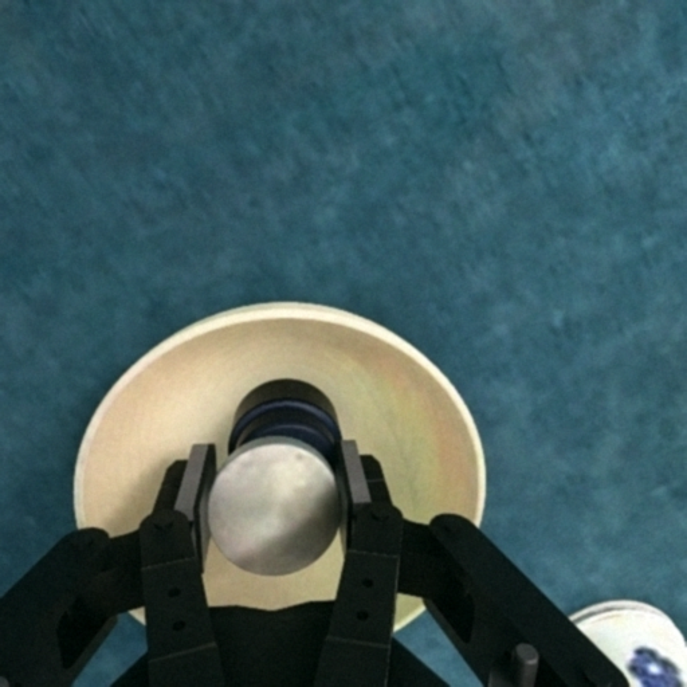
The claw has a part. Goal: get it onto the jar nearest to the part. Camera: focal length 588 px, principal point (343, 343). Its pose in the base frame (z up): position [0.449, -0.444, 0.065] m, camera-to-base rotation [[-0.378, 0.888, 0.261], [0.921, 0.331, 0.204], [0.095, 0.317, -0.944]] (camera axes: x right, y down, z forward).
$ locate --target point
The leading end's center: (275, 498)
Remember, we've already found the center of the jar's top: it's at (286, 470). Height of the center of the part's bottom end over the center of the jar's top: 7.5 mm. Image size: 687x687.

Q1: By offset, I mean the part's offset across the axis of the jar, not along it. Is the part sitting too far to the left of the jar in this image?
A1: Yes

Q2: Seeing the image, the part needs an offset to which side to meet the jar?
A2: The right

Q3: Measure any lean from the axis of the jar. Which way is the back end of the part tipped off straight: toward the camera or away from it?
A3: The back end is tipped toward the camera.

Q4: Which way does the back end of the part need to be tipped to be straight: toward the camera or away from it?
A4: The back end needs to be tipped away from the camera.

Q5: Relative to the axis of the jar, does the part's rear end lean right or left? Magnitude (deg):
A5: 0°

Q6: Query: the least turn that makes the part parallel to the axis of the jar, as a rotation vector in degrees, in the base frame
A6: [-5, 15, 0]

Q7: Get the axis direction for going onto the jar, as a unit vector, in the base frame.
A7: [0.00, 0.00, -1.00]

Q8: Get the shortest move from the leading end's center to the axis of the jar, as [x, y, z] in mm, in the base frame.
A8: [-6.3, 1.3, 0.0]

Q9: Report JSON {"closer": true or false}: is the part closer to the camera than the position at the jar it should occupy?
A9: {"closer": false}

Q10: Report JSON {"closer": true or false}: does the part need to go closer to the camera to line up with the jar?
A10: {"closer": true}

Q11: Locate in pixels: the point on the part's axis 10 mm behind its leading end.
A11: (275, 508)

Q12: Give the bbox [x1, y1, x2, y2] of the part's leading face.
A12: [211, 435, 337, 559]

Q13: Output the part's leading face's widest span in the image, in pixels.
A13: 128 px

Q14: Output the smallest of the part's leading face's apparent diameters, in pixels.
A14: 123 px

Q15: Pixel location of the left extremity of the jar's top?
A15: (233, 471)

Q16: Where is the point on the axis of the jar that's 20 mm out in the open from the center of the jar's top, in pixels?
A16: (286, 505)

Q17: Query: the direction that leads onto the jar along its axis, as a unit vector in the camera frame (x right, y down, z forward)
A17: [-0.10, -0.32, 0.94]

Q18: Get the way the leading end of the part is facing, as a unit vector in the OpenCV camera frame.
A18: [-0.10, -0.05, 0.99]

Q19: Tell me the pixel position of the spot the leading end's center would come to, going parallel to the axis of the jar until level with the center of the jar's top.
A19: (275, 485)
